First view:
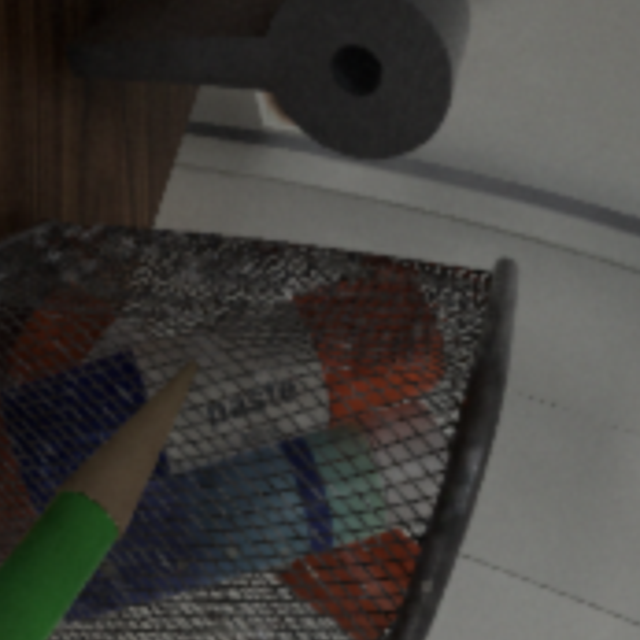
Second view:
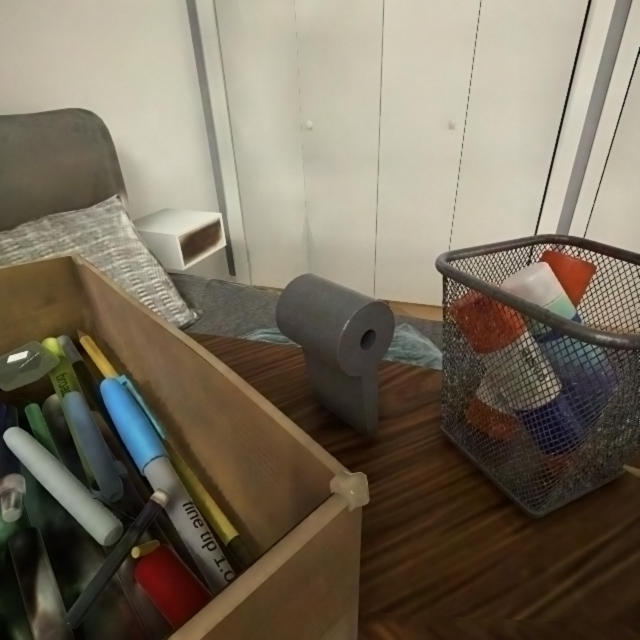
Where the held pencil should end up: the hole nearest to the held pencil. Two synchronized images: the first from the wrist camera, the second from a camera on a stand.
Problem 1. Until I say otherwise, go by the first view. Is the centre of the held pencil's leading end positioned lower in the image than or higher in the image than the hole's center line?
Higher
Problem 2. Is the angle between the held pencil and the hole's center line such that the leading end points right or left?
Right
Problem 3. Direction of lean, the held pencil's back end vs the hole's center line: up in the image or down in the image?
Down
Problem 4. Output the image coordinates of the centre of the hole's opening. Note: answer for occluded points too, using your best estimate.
[356, 70]
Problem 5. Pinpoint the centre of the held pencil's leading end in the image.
[194, 363]
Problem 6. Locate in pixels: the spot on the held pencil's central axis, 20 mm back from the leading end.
[111, 482]
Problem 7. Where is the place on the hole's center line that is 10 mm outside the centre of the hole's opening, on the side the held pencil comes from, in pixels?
[347, 85]
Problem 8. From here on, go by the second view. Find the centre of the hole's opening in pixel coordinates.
[368, 339]
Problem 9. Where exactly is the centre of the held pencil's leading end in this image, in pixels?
[623, 465]
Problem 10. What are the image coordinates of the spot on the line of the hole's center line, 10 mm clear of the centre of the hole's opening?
[382, 347]
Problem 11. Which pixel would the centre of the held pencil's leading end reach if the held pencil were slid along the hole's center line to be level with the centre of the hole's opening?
[366, 336]
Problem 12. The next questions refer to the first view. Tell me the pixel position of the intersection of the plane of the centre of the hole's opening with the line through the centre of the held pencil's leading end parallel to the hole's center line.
[368, 67]
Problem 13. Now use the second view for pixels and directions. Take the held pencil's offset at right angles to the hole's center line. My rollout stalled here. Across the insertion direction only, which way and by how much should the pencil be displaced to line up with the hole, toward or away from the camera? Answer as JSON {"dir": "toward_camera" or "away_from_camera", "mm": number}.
{"dir": "away_from_camera", "mm": 2.6}
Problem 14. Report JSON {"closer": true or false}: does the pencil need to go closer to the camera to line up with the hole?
{"closer": false}
